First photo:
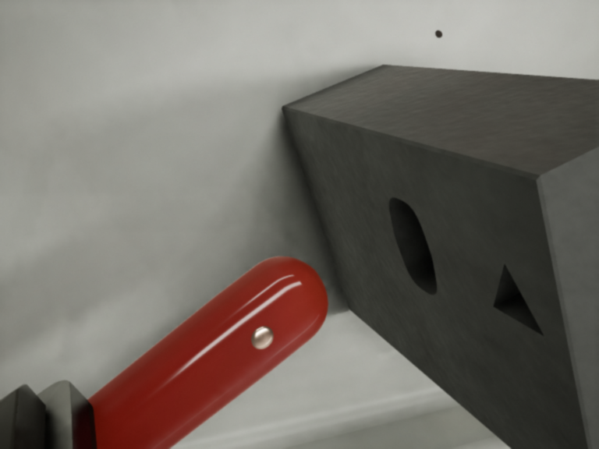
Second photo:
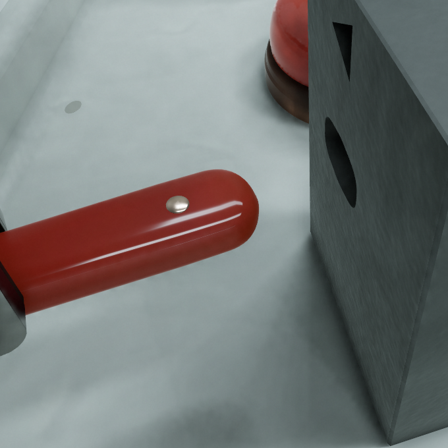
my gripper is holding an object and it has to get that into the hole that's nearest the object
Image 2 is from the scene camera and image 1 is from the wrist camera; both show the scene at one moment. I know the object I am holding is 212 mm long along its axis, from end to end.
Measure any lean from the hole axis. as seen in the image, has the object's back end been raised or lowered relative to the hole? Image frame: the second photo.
it's been lowered.

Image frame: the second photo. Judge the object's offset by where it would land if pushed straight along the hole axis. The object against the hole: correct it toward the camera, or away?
toward the camera

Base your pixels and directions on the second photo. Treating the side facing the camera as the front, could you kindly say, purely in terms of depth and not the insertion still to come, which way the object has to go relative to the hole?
Toward the front

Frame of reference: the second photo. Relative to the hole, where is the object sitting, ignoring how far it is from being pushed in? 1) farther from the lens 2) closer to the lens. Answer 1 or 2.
1

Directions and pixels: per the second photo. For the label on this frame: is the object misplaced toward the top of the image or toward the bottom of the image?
Bottom

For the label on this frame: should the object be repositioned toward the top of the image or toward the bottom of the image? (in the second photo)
Top

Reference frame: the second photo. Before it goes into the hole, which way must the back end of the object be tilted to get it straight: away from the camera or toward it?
The back end must be tilted 11° away from the camera.

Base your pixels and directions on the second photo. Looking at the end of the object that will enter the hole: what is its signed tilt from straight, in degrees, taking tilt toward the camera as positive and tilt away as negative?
-11°
